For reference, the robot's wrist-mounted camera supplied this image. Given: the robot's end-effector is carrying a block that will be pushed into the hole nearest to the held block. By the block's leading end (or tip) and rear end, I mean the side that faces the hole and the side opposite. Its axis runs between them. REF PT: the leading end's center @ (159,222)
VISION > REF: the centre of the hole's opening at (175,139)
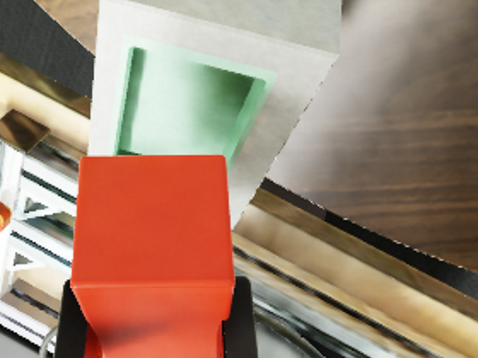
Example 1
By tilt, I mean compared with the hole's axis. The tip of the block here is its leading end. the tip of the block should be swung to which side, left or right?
right
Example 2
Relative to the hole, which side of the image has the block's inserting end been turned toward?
Left
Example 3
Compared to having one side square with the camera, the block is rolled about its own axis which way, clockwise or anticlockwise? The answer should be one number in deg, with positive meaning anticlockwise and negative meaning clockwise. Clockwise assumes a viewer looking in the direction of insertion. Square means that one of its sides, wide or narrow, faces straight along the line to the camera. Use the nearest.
3
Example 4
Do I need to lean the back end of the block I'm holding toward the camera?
No.
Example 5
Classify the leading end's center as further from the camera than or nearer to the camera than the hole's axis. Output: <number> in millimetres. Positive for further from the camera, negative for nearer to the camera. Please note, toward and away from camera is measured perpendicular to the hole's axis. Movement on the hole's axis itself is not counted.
-0.1
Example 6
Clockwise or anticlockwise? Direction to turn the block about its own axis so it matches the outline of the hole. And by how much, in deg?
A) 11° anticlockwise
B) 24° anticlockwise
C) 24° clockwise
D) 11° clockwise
D
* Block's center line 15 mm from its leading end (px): (158,280)
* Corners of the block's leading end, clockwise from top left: (79,153), (226,150), (215,270), (112,272)
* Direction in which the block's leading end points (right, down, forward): [-0.01, -0.86, 0.51]
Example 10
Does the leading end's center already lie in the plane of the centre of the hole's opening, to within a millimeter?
No
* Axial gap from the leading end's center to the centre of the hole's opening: 24.8 mm
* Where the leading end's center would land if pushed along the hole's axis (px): (176,139)
